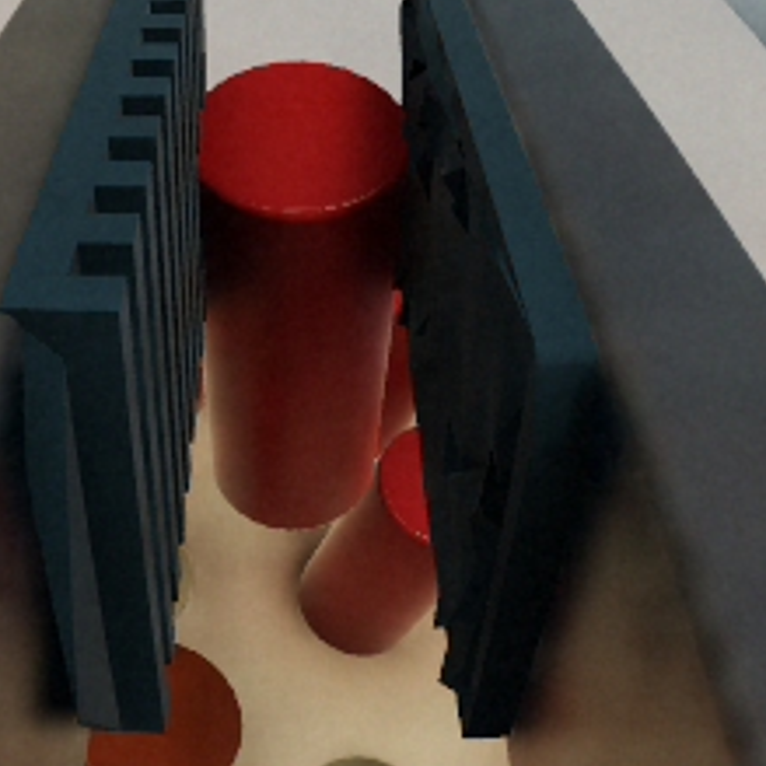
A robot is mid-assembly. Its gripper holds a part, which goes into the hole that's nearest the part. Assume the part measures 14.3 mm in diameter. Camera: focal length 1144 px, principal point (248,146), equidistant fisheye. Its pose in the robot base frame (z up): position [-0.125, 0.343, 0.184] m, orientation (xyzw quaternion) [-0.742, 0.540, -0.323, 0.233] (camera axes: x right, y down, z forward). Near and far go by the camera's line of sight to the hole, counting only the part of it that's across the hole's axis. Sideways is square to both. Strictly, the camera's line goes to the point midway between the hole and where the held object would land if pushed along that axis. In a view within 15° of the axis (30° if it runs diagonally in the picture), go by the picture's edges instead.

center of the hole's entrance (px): (131,572)
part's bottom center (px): (293,461)
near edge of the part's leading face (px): (266,529)
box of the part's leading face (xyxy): [212, 395, 373, 533]
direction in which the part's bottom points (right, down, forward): [0.02, 0.72, 0.69]
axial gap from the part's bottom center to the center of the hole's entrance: 32.2 mm
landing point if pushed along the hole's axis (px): (217,598)
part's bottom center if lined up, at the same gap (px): (184,428)

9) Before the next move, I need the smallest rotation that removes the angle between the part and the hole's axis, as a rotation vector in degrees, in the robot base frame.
[14, 3, 0]

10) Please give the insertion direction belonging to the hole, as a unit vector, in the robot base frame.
[0.00, 0.00, -1.00]

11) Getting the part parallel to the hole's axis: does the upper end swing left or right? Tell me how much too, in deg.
right, 14°

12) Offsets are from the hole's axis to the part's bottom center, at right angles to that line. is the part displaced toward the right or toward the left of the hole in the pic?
toward the right

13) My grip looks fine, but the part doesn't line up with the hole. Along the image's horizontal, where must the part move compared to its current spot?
To the left of it.

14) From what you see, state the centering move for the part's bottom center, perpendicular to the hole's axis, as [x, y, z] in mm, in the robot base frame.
[0.0, 10.1, 0.0]
